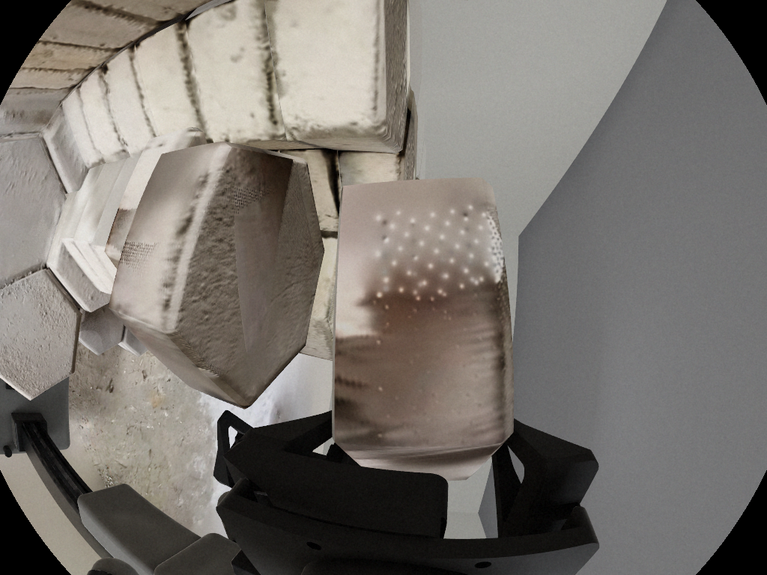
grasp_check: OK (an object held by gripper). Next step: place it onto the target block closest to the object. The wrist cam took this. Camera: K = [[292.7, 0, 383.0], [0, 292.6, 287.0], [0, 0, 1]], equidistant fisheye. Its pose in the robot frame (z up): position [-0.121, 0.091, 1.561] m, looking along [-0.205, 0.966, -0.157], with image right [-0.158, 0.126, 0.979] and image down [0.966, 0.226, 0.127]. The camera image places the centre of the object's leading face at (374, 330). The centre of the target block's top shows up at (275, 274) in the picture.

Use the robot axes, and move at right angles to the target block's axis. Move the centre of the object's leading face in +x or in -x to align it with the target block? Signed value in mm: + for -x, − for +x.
+31

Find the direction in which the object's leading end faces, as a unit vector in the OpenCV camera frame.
[-0.99, 0.04, 0.14]

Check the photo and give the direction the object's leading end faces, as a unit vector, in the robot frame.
[0.16, 0.02, -0.99]

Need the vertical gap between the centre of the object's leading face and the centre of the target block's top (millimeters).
87 mm

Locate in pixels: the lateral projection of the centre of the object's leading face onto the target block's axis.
(380, 287)

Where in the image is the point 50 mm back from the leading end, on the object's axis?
(443, 329)

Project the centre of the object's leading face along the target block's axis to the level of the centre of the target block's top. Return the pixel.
(271, 312)

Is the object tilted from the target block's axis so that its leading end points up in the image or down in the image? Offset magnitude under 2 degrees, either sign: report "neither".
down

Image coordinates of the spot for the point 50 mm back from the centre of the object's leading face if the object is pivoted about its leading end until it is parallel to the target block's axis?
(442, 340)

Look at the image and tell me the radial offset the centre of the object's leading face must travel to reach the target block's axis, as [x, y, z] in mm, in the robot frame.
[-30.9, -7.2, 0.0]

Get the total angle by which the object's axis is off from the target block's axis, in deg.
9 degrees
